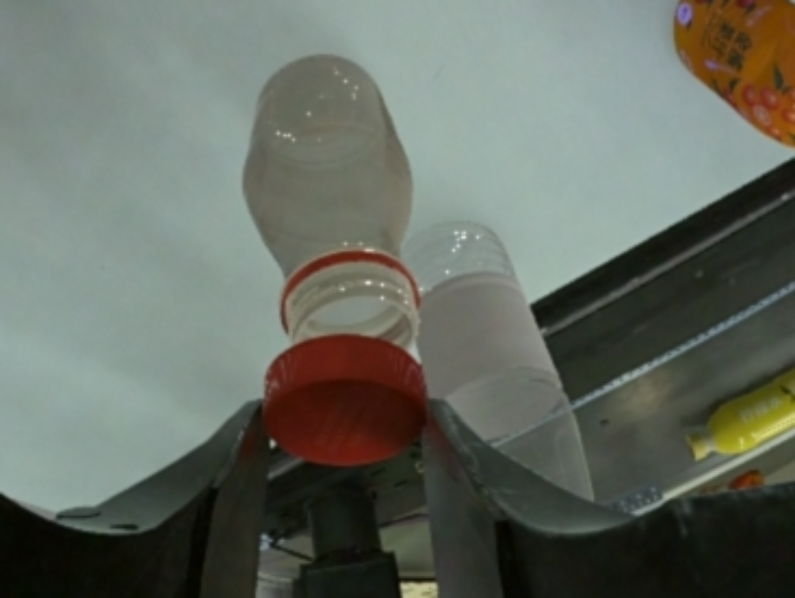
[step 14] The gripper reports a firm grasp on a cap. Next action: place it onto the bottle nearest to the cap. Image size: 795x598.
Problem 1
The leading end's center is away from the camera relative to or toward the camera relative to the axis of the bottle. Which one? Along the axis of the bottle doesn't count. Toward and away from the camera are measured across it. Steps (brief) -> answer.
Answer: Leading end at [344, 387], bottle at [356, 340]
Gap along the axis ≈ 17.5 mm
Pushed straight on, it lands at [335, 334]
Its miss has a component of 9.6 px toward the camera
Scale that way ≈ 2.4 px/mm
Offset = 9.6 / 2.4 = 4.0 mm
Answer: toward

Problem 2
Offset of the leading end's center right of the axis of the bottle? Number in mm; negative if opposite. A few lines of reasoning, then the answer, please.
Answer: Leading end at [344, 387], bottle at [356, 340]
Gap along the axis ≈ 17.5 mm
Pushed straight on, it lands at [335, 334]
Its miss has a component of 18.8 px left
Scale that way ≈ 3.7 px/mm
Offset = 18.8 / 3.7 = 5.1 mm
Answer: -5.1

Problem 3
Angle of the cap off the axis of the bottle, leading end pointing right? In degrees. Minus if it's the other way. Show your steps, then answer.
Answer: Leading end at [344, 387]
10 mm back along its center line: [344, 420]
If it were straight, that would be at [349, 420]
The difference has a component of 5.0 px left
At about 4.18 px/mm, that's 5.0 / 4.18 = 1.2 mm
Its back end leans asin(1.2 / 10) = 7° that way, so its leading end points right
Answer: 7
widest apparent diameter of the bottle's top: 125 px
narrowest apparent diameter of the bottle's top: 81 px
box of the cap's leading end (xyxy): [264, 333, 424, 429]
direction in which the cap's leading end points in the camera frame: [-0.03, -0.81, 0.59]
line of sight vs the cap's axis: 54°
